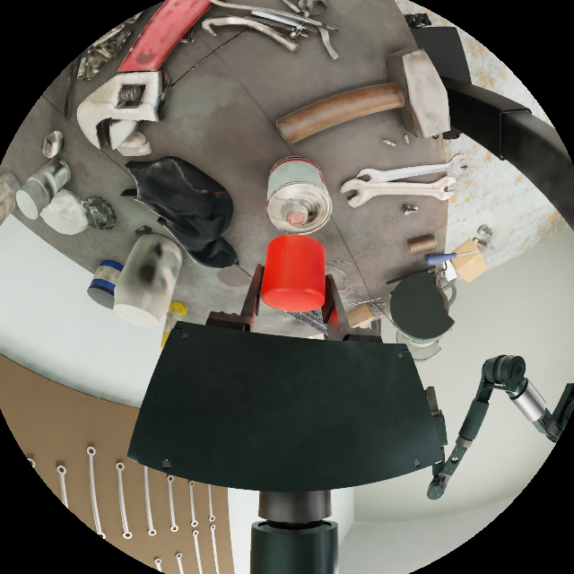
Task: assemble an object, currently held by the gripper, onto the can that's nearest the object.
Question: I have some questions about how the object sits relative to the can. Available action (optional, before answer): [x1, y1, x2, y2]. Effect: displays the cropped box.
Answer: [230, 210, 370, 350]
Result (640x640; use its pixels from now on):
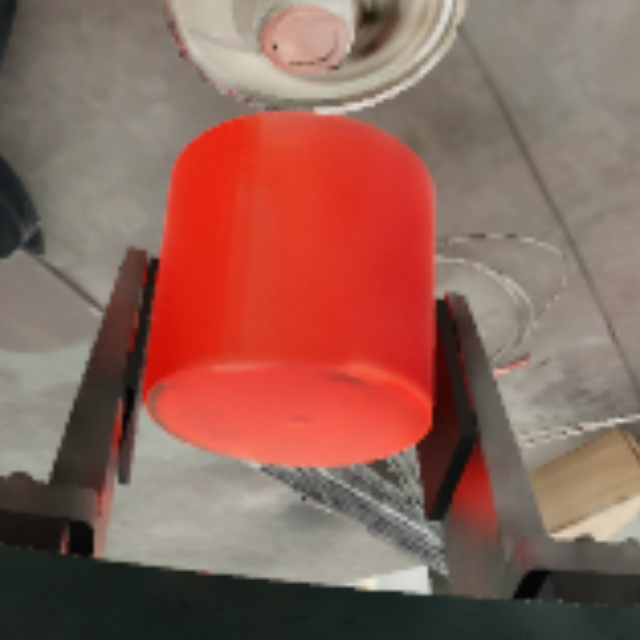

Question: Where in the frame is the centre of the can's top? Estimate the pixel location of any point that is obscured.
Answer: [305, 40]

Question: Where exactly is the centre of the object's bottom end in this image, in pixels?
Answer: [302, 195]

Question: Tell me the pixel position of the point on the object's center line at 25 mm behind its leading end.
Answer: [295, 298]

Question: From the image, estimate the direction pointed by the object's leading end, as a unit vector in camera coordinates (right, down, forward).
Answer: [0.08, -0.90, 0.43]

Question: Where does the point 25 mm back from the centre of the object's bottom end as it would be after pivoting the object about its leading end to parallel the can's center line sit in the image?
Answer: [308, 289]

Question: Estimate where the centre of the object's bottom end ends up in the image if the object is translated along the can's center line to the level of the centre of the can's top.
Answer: [294, 89]

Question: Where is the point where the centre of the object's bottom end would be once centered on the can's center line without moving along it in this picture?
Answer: [314, 145]

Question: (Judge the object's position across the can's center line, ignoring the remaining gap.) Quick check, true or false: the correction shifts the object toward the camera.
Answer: True

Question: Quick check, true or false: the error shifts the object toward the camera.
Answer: False

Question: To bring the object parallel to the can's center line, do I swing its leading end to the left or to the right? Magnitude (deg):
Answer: 6.4 degrees left

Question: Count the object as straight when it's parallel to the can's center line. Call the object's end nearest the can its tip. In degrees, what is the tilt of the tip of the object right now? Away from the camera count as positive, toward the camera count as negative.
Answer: -7.7°

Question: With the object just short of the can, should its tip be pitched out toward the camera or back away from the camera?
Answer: Back away from the camera

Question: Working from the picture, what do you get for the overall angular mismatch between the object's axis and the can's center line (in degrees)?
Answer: 10.0

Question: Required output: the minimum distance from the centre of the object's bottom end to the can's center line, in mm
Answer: 15
